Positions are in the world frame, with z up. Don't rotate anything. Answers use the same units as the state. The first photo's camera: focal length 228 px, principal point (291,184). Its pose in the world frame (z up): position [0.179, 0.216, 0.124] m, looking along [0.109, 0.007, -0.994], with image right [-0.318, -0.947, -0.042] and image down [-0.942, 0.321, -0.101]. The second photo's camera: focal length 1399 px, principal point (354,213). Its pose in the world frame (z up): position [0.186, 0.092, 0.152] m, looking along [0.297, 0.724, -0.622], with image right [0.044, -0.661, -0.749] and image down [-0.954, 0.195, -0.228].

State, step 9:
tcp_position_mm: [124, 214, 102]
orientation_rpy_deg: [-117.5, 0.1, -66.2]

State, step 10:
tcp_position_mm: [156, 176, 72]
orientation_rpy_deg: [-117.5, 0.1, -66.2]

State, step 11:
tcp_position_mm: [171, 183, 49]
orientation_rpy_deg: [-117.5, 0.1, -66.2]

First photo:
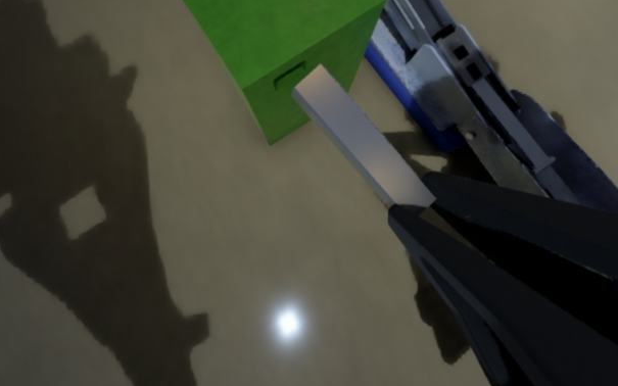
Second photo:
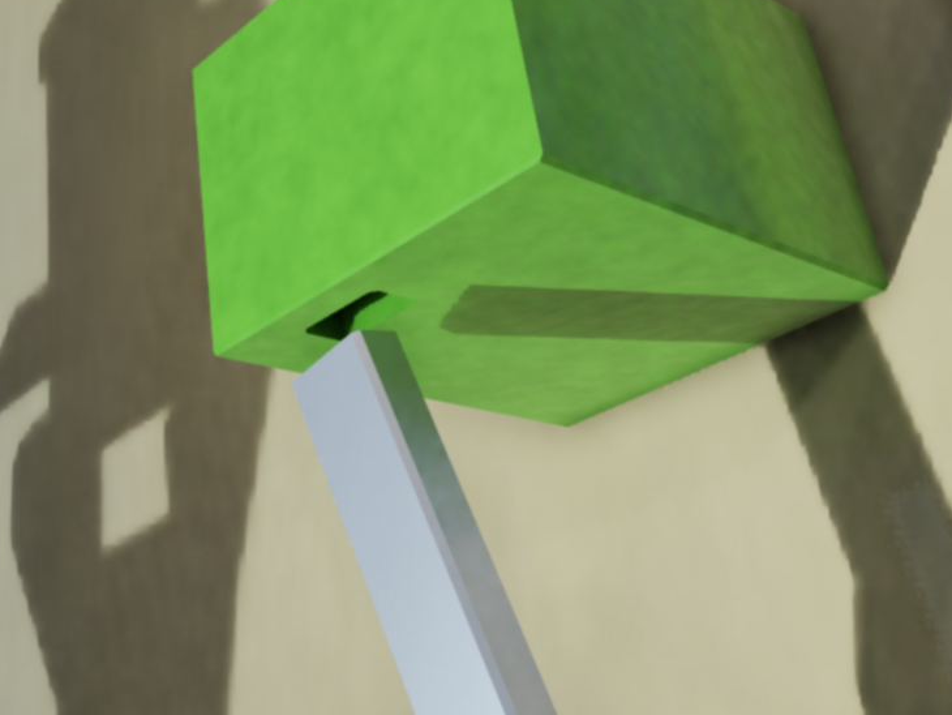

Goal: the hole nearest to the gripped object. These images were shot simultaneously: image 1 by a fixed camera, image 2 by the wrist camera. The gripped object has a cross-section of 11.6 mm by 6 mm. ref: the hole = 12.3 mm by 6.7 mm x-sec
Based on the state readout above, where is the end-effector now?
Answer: [171, 183, 49]

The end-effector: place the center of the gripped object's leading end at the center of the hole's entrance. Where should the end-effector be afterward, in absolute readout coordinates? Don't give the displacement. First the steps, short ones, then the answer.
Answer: Now at [171, 183, 49]
Move by [6, 3, -5]
x: 171 + 6 = 177
y: 183 + 3 = 186
z: 49 - 5 = 44
So: [177, 186, 44]
